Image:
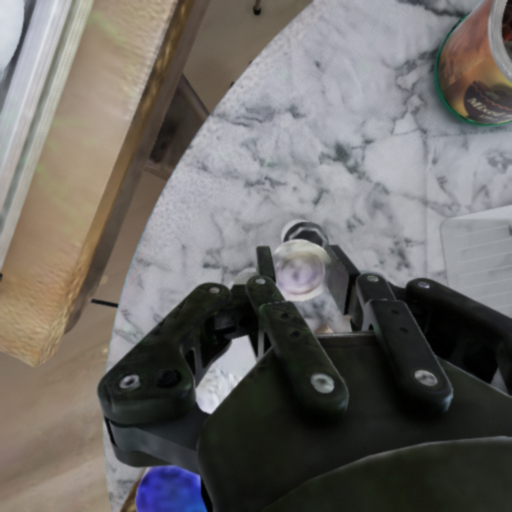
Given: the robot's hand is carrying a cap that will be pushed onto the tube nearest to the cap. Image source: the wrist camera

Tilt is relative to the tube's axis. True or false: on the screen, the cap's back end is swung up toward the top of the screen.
False

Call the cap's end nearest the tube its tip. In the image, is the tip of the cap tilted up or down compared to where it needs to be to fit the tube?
up

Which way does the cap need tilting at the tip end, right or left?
Right

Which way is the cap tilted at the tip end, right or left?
Left

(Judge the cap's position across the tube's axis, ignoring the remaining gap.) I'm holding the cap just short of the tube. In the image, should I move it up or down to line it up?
up
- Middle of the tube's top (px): [307, 247]
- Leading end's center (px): [296, 262]
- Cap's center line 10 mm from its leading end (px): [298, 271]
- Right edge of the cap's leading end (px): [321, 261]
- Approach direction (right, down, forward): [0.07, -0.14, 0.99]
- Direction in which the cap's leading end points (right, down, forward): [-0.02, -0.45, 0.89]

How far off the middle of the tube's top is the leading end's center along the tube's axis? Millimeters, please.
Unclear when looking along the axis: probably 0 to 16 mm. A look from the side would settle it.
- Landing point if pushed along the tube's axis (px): [295, 259]
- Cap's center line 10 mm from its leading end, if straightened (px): [297, 265]
